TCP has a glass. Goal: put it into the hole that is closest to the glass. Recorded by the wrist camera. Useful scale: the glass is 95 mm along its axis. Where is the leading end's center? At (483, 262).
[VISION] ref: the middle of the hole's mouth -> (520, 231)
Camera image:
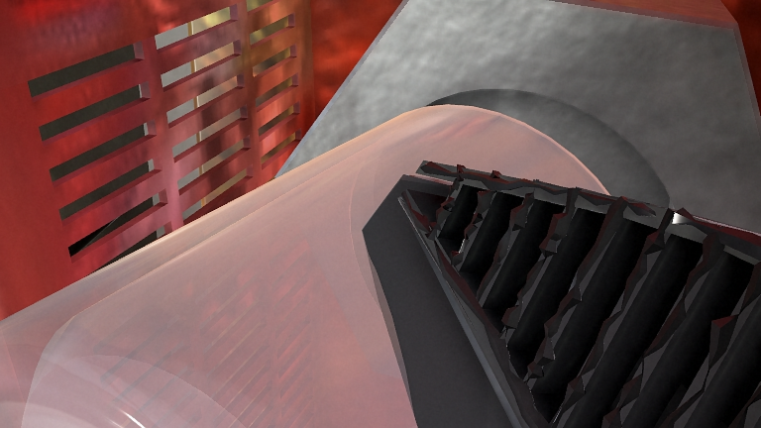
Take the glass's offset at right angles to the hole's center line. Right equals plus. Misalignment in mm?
-5.8 mm

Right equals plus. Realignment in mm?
5.8 mm

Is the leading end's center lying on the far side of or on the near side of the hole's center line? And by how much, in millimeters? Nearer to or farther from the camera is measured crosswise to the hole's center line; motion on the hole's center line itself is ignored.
0.7 mm to the near side

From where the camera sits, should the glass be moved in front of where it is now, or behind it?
behind

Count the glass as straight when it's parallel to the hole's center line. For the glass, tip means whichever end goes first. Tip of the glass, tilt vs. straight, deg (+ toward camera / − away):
-7°

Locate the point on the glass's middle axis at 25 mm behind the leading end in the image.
(430, 312)

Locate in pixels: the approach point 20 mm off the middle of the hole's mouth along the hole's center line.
(510, 281)

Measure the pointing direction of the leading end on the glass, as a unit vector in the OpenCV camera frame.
[0.47, -0.27, 0.84]

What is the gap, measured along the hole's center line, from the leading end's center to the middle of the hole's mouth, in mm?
17.0

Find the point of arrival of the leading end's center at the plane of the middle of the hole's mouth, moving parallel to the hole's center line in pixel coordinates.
(494, 222)

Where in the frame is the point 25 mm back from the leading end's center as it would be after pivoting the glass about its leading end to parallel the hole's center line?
(462, 339)

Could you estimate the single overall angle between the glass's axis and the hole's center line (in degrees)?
16
